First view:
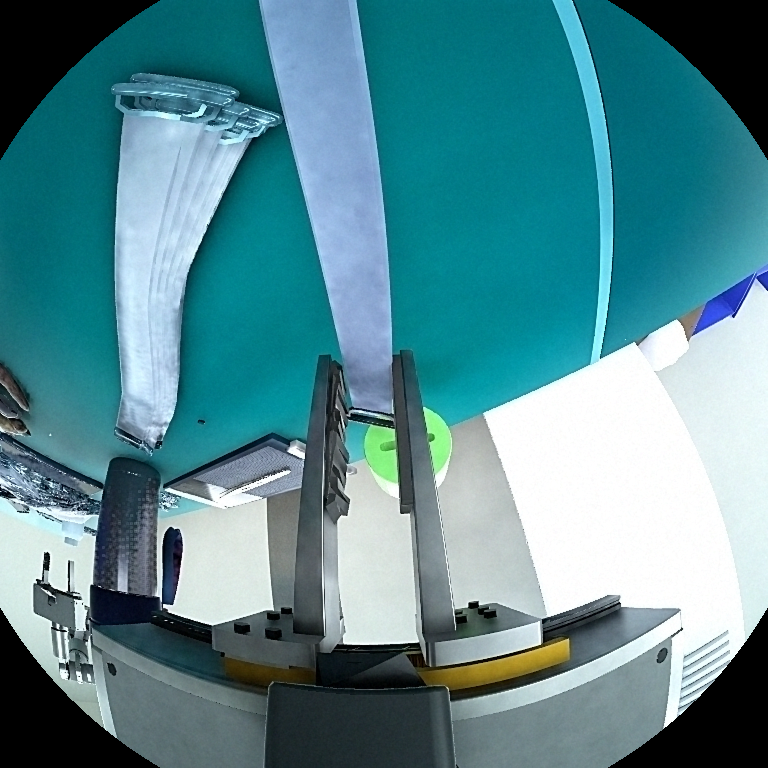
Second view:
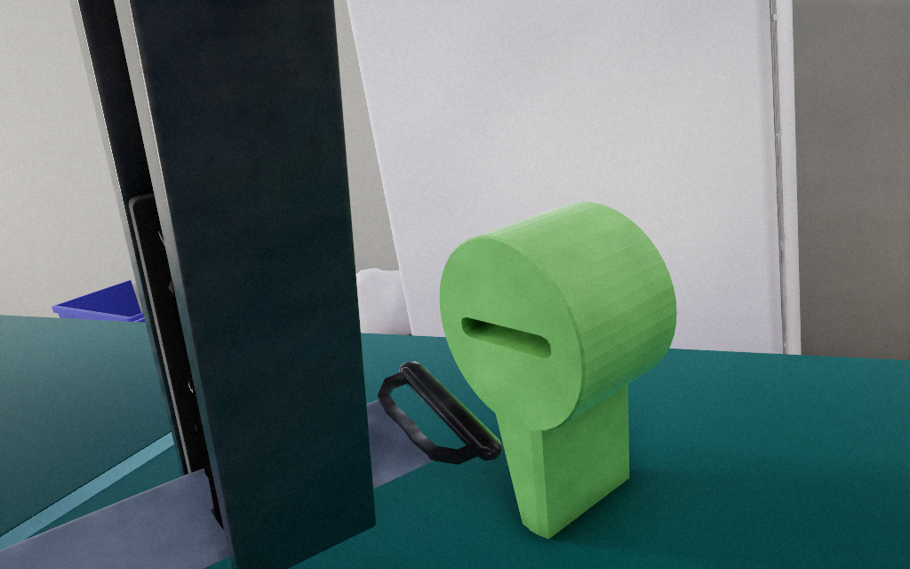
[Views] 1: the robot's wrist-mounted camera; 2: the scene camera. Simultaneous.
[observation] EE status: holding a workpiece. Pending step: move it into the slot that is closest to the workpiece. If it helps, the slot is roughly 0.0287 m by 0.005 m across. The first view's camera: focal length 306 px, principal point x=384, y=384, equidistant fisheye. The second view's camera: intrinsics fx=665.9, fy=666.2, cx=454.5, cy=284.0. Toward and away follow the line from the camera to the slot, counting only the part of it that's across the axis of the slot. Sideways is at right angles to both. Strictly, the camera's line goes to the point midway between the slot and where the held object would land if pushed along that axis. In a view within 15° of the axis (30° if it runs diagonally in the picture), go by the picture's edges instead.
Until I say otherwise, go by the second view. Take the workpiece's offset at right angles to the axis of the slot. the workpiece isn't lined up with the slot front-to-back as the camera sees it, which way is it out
forward, toward the camera
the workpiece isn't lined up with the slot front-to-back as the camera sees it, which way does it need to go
back, away from the camera
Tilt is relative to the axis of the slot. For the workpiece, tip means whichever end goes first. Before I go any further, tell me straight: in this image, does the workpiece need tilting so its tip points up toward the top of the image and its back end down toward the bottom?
Yes
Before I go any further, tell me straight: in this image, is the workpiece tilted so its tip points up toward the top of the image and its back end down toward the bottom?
No
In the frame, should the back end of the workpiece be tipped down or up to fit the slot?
down
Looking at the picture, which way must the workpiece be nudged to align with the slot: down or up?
Up
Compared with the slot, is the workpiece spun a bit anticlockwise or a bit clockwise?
clockwise
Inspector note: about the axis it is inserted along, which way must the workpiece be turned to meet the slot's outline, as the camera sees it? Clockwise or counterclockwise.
counterclockwise
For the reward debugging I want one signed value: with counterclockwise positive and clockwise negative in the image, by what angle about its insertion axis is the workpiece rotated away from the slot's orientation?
-23°
